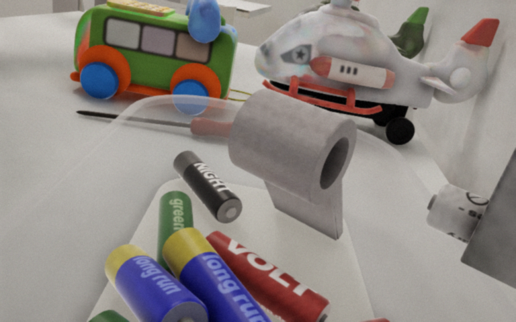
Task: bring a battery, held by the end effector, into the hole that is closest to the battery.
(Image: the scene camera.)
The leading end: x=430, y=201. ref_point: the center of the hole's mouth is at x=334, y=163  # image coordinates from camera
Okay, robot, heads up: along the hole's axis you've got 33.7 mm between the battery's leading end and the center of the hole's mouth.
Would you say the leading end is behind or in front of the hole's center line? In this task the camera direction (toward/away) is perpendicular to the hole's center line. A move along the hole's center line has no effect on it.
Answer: in front

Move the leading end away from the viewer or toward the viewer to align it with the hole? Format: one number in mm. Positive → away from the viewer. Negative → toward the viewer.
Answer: 5.9
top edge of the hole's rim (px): x=346, y=137
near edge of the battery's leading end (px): x=428, y=200
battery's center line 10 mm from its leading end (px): x=465, y=217
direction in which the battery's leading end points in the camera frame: [-0.79, -0.39, 0.47]
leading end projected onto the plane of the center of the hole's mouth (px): x=330, y=158
